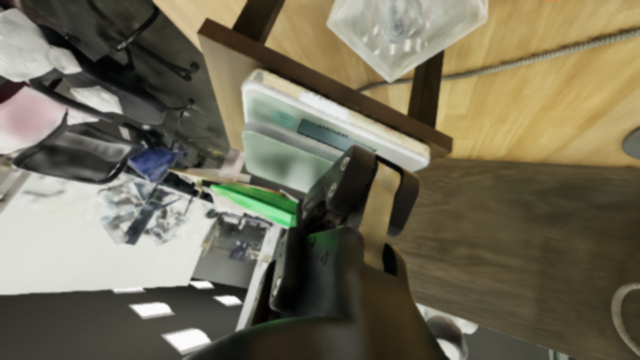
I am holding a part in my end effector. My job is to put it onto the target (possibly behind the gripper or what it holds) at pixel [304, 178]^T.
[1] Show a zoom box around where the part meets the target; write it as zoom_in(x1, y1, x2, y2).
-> zoom_in(230, 20, 510, 300)
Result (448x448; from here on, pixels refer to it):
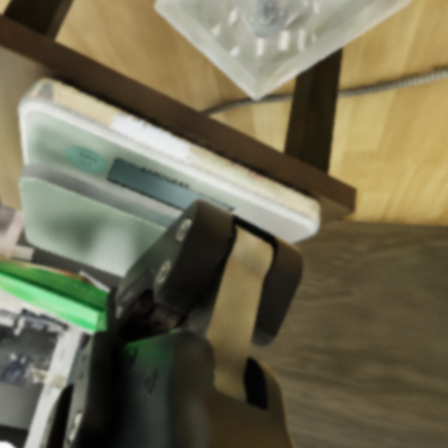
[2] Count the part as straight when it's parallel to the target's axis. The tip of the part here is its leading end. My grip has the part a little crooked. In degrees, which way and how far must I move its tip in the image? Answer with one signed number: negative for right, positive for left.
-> 6°
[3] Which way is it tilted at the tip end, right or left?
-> right
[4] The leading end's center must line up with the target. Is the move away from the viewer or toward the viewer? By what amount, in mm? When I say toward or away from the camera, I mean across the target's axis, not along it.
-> Hard to tell from this view: probably between 7.0 mm toward and 11.0 mm away. A closer look or another angle would help.
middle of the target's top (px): (119, 253)
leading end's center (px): (101, 304)
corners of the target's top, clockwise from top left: (15, 171), (262, 267), (171, 294), (26, 243)
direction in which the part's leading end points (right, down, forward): [0.37, -0.88, 0.31]
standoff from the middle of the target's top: 43.0 mm
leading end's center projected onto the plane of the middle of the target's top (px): (119, 250)
